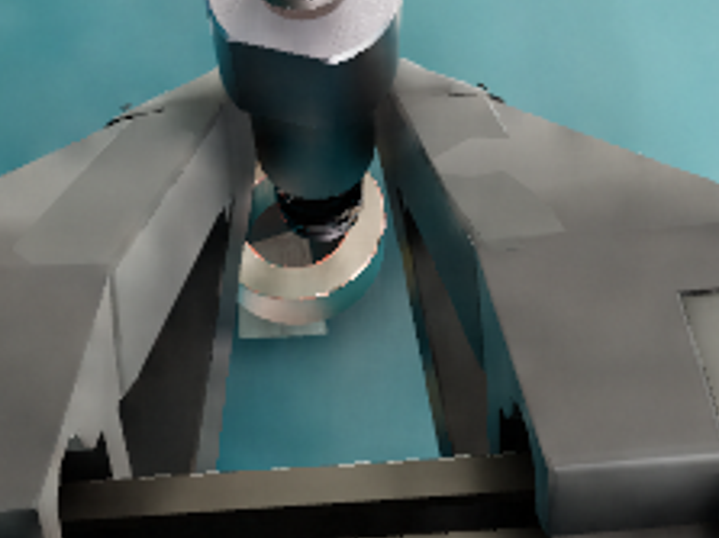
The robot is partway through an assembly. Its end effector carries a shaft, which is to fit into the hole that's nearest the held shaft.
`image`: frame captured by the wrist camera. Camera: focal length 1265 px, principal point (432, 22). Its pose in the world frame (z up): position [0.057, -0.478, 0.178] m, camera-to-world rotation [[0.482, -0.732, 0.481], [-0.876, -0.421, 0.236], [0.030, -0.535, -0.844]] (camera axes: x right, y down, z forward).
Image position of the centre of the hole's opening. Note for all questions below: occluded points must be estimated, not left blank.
(296, 215)
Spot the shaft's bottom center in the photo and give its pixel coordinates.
(321, 206)
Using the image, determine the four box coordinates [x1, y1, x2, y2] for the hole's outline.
[241, 167, 350, 266]
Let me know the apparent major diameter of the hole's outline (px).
109
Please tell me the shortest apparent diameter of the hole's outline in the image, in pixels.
99
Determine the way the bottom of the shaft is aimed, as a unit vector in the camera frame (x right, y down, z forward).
[-0.04, 0.53, 0.84]
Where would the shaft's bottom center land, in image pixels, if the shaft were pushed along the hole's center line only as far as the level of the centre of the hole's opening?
(323, 223)
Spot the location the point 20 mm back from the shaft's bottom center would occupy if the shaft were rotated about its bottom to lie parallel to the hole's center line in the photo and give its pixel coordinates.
(314, 140)
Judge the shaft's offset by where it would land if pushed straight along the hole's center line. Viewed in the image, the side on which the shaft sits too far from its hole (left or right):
Right
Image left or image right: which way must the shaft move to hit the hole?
Image left
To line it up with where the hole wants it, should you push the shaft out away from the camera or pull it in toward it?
Push out
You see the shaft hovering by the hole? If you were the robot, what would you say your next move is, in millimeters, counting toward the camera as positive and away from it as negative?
-1.8 mm
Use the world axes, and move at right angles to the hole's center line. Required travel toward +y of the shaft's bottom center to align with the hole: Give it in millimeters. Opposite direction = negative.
4.0
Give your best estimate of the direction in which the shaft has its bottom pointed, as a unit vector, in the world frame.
[0.00, 0.01, -1.00]
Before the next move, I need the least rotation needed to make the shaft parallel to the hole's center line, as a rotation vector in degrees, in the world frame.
[-1, 0, 0]
